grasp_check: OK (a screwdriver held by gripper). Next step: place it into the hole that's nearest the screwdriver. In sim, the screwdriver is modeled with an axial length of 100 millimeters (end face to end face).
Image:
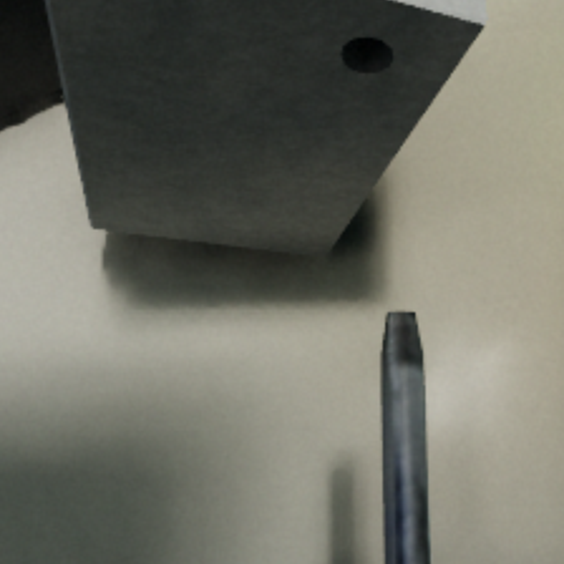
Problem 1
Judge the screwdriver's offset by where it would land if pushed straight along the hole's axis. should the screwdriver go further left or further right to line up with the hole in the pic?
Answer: further left

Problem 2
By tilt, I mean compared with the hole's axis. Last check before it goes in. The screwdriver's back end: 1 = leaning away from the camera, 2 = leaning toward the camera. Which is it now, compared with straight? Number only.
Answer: 1

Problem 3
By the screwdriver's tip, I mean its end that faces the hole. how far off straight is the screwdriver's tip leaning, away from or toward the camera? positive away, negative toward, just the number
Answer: -3°

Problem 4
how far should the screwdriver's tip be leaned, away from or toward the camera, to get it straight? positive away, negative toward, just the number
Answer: +3°

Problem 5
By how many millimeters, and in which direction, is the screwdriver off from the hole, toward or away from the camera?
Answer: 8.0 mm away from the camera

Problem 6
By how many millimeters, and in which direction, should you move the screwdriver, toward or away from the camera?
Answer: 8.0 mm toward the camera

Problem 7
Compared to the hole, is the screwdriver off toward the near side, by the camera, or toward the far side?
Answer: Toward the far side, 8.0 mm.
